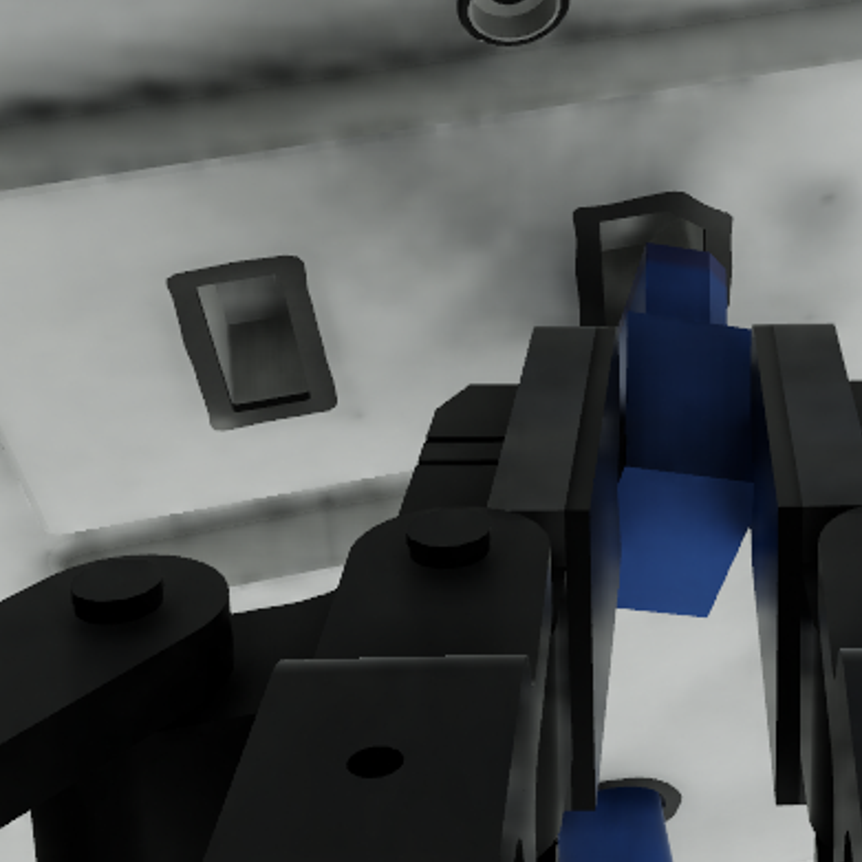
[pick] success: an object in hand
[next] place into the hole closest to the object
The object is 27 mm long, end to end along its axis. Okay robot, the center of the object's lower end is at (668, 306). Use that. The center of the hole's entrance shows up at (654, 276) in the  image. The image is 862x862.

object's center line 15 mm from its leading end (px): (668, 435)
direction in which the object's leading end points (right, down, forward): [-0.04, -0.71, 0.70]
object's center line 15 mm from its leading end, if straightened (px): (702, 435)
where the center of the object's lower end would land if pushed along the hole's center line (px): (661, 278)
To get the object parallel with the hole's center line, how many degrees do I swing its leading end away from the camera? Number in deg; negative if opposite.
-4
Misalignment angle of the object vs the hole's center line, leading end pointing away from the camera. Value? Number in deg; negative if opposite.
4
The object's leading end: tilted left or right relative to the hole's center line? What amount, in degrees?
11 degrees right
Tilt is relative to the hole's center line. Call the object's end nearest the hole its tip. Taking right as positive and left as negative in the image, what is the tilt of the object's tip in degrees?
11°
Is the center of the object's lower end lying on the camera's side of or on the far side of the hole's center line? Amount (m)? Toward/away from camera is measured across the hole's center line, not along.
0.0006 m to the far side
